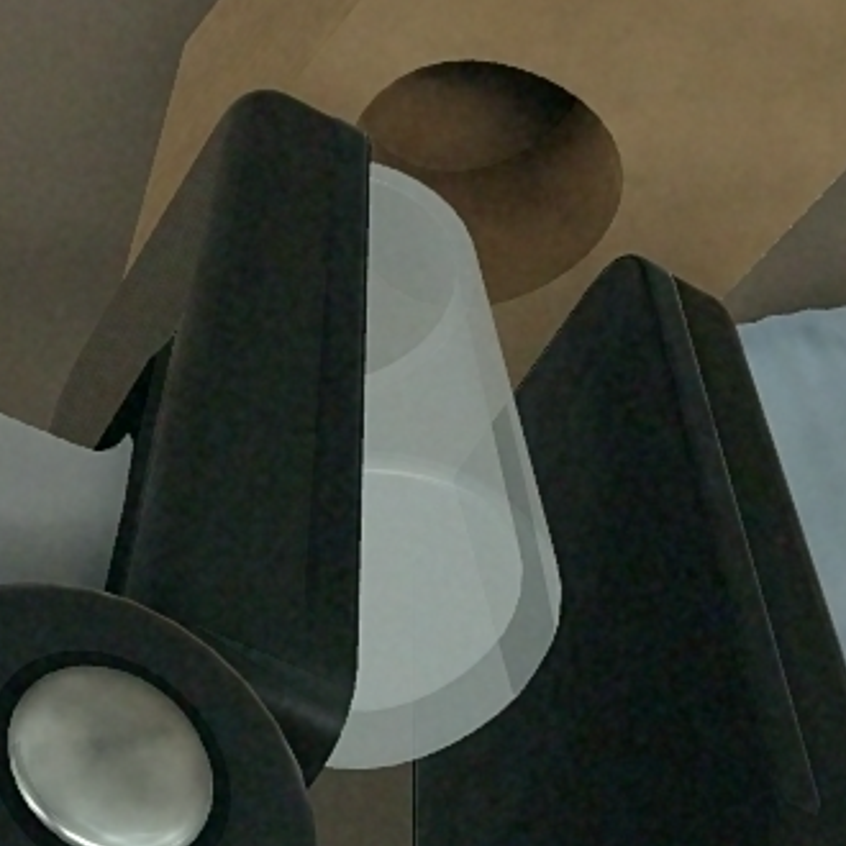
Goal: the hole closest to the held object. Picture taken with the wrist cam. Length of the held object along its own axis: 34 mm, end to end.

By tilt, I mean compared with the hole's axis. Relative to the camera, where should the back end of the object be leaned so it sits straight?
Away from the camera
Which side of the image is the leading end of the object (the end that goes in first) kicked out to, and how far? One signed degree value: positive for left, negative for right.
4°
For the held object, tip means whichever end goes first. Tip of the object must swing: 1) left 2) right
2
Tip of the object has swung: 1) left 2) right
1
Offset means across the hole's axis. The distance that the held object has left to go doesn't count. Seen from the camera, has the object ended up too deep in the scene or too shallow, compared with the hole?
Too deep
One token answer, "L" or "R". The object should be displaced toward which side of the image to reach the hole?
R
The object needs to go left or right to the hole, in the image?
Right
